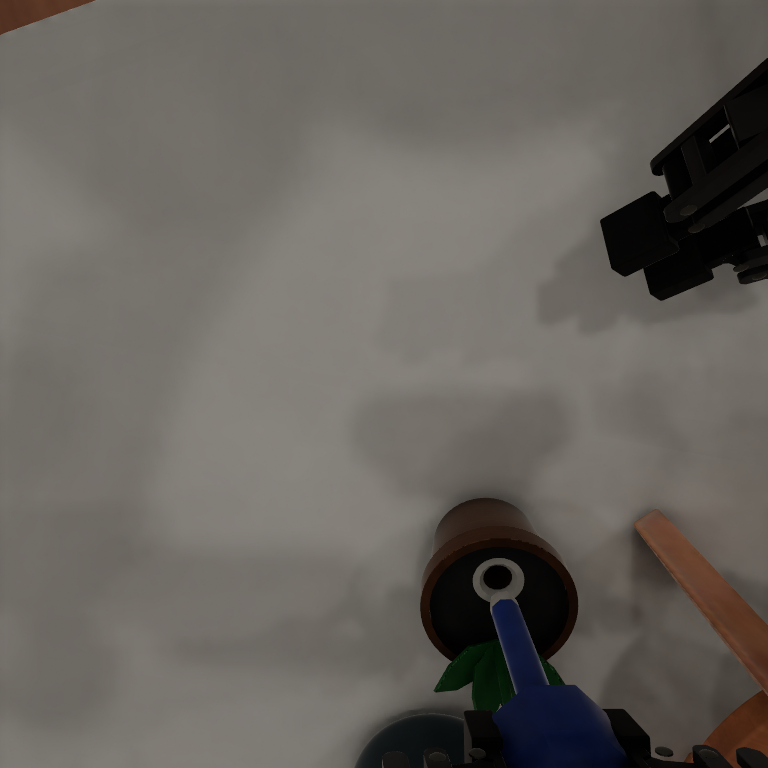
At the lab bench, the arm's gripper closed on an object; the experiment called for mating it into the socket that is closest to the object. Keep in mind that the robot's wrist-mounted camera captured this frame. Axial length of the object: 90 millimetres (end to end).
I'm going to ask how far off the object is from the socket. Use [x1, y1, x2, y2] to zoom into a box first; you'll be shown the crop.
[420, 530, 590, 700]
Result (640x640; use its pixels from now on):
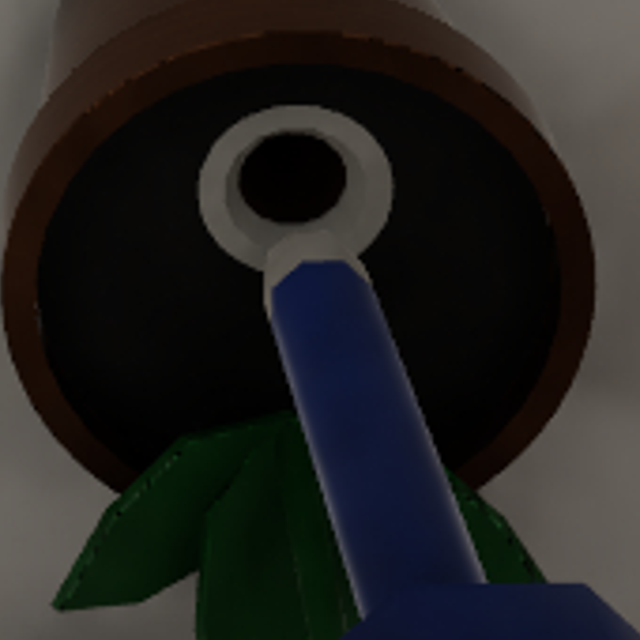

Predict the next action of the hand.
Swing the object's tail end 4 deg left, pivoting on its leading end. Move the object 7.3 mm to the far side. Then push it straight in.

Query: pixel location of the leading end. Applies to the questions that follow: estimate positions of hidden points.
(307, 266)

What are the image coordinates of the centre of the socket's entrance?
(295, 191)

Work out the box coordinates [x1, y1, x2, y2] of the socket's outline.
[229, 132, 361, 248]

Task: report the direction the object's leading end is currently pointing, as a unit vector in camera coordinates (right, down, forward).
[-0.01, -0.22, 0.97]

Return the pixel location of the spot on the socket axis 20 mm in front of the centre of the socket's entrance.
(321, 299)

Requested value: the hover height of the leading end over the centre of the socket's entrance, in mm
24.2

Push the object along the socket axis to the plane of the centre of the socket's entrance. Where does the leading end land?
(277, 137)

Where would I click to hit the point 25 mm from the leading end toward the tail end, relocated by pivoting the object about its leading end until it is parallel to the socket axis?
(346, 428)

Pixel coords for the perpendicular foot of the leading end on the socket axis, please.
(327, 324)
